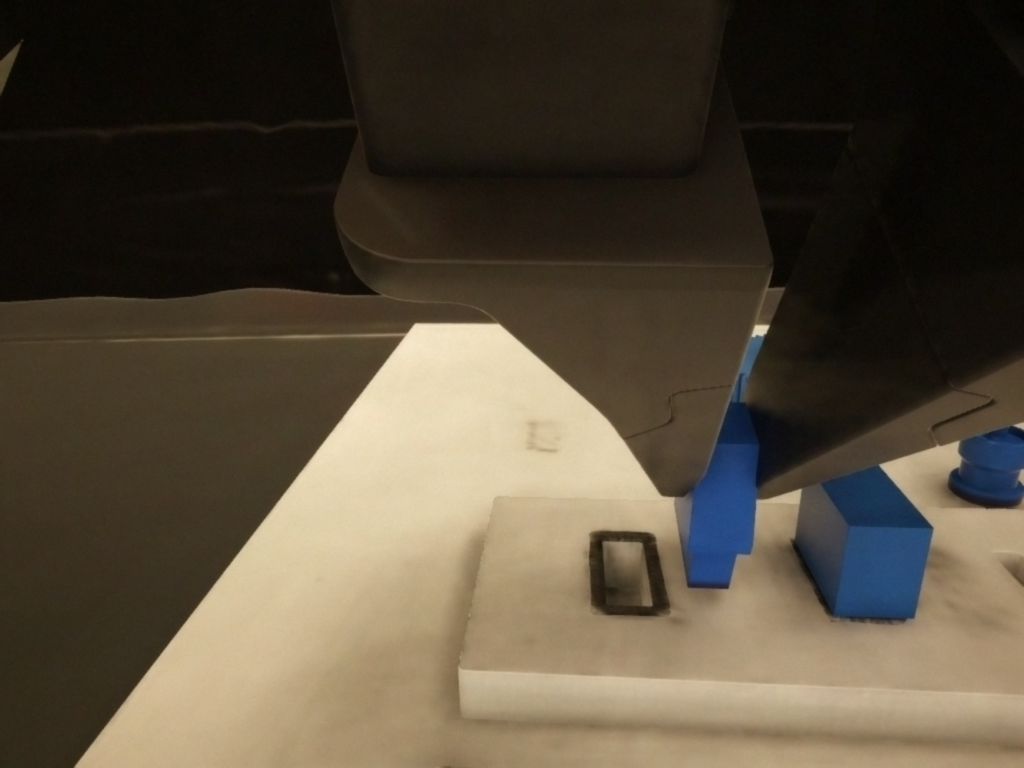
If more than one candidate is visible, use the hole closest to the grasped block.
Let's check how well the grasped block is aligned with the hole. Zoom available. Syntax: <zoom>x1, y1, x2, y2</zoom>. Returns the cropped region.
<zoom>510, 370, 840, 700</zoom>
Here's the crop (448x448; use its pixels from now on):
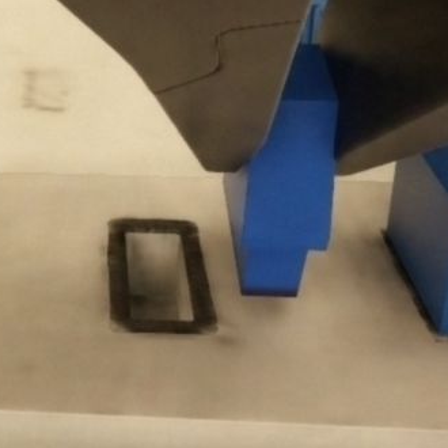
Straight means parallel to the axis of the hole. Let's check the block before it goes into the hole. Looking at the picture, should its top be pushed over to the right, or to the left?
Left
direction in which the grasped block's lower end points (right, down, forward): [0.02, 0.81, 0.59]
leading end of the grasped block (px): (257, 235)
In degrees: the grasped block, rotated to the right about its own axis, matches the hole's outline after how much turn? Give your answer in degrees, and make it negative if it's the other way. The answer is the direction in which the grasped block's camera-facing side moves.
-0.8
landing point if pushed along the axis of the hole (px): (255, 264)
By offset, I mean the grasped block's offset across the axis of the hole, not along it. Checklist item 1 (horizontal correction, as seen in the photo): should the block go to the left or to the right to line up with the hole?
Left
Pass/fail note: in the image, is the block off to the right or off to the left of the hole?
Off to the right
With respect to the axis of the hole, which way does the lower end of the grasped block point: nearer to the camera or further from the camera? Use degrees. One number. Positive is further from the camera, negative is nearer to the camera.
15.7
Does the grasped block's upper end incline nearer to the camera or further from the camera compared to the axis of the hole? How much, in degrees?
15.7° nearer
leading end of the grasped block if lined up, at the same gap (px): (158, 242)
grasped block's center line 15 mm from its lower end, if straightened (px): (266, 127)
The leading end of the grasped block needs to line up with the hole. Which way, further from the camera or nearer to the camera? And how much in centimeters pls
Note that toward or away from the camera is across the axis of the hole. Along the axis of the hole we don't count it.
0.40 cm nearer
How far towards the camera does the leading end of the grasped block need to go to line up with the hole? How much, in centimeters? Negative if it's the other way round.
0.40
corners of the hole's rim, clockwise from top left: (124, 227), (180, 229), (195, 321), (130, 319)
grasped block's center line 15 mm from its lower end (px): (274, 148)
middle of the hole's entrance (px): (157, 270)
